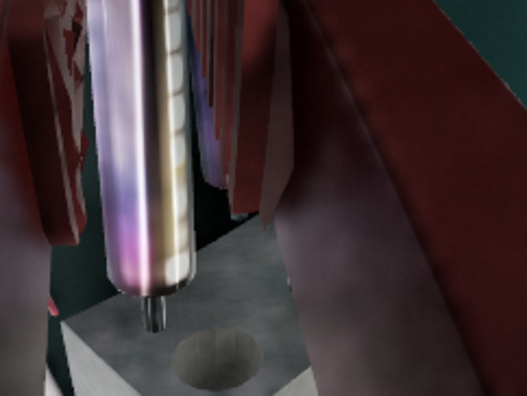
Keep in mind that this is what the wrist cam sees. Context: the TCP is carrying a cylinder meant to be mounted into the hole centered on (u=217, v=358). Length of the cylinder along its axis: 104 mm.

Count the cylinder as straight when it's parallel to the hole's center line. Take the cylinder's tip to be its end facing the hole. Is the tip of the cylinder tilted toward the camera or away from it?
toward
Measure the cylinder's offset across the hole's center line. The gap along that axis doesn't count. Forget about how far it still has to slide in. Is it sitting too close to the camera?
No
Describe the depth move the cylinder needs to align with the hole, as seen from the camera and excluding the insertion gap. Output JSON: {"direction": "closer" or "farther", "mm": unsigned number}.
{"direction": "closer", "mm": 2.4}
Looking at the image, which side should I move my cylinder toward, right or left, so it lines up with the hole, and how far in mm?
Right, 8.3 mm
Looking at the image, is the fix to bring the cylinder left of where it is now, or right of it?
The fix is to bring it right.
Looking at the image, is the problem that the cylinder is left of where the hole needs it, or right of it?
It's left of it.
